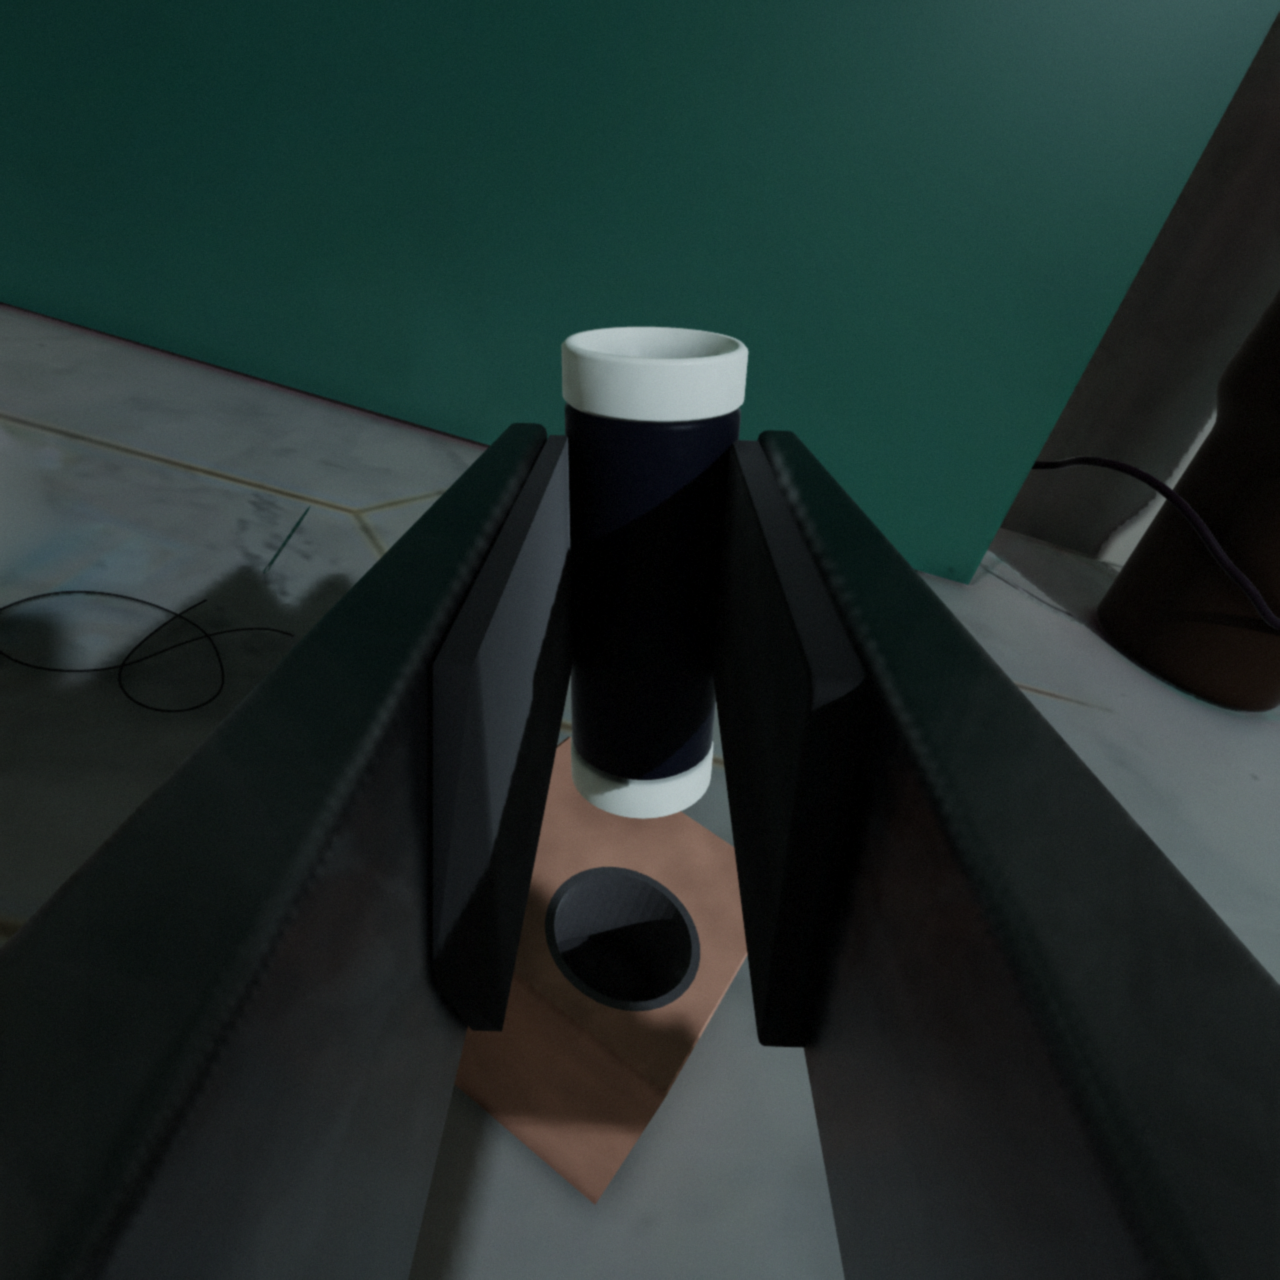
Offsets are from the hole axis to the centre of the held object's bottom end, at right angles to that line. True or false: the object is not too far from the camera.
False

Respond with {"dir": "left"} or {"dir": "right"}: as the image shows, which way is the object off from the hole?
{"dir": "left"}

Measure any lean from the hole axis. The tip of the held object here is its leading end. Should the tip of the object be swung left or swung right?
It should be swung left.

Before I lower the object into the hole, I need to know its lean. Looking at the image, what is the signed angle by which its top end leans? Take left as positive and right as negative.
16°
